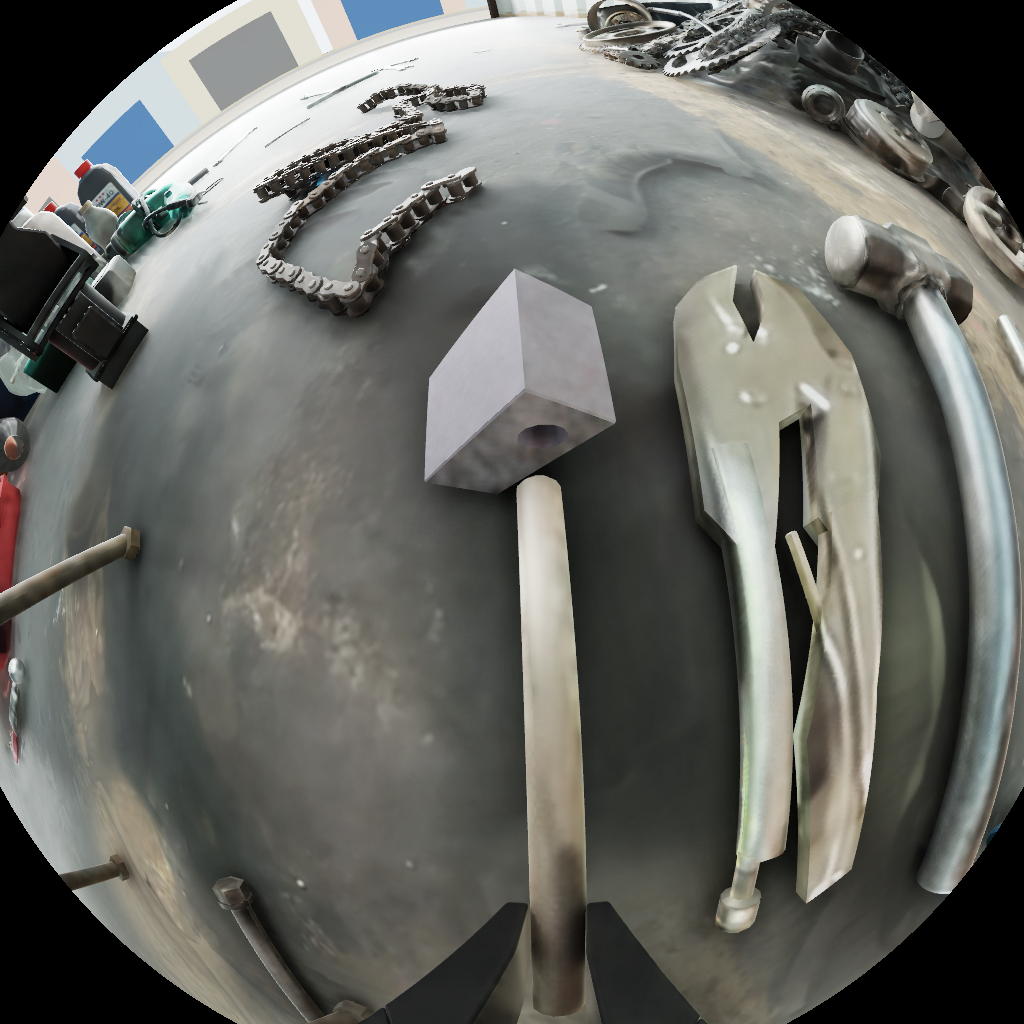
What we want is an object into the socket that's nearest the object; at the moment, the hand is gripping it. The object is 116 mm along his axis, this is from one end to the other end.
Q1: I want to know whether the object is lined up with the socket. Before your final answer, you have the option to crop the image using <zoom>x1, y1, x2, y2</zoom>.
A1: <zoom>390, 390, 690, 690</zoom>
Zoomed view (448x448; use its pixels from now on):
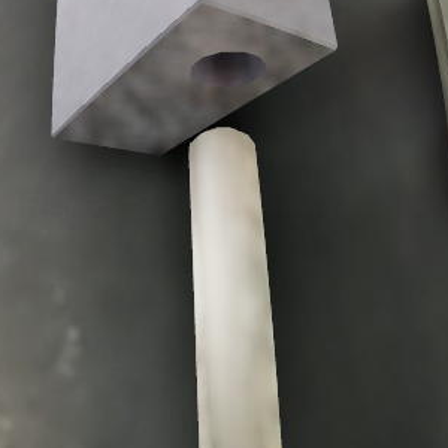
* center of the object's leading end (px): (221, 141)
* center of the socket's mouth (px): (228, 70)
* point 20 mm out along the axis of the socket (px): (239, 202)
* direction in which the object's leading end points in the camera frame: [-0.03, -0.86, 0.51]
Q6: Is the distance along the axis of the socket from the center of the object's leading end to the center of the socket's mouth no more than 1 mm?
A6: no
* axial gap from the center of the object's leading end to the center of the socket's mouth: 8.3 mm
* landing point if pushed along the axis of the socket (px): (217, 92)
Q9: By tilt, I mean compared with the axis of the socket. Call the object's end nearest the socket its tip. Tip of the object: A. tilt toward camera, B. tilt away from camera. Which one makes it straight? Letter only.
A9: A
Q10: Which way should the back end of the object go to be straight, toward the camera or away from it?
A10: Away from the camera, by 13.3°.
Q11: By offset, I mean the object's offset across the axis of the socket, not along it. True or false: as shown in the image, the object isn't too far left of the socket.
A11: False
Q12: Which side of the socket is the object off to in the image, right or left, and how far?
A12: Left, 1.9 mm
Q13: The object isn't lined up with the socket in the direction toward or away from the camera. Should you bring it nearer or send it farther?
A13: Nearer
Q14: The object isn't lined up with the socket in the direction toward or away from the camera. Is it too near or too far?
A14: Too far
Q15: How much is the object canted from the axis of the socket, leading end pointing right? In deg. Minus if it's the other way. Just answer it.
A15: 0.0
